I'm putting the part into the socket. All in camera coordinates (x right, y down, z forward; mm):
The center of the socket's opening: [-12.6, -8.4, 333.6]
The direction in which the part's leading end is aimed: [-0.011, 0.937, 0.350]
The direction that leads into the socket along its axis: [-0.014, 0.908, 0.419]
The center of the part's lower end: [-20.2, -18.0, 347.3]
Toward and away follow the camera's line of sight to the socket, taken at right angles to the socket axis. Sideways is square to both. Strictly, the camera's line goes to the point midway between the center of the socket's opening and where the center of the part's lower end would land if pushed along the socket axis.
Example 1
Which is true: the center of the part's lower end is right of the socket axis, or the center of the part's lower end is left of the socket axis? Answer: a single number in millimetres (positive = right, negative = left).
-6.9

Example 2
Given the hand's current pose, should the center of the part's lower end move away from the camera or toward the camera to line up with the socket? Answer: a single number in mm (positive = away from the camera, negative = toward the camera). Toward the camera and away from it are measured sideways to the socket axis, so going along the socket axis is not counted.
-16.9

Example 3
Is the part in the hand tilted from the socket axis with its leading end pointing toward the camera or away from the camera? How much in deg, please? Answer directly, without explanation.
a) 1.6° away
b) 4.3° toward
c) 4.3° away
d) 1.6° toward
b
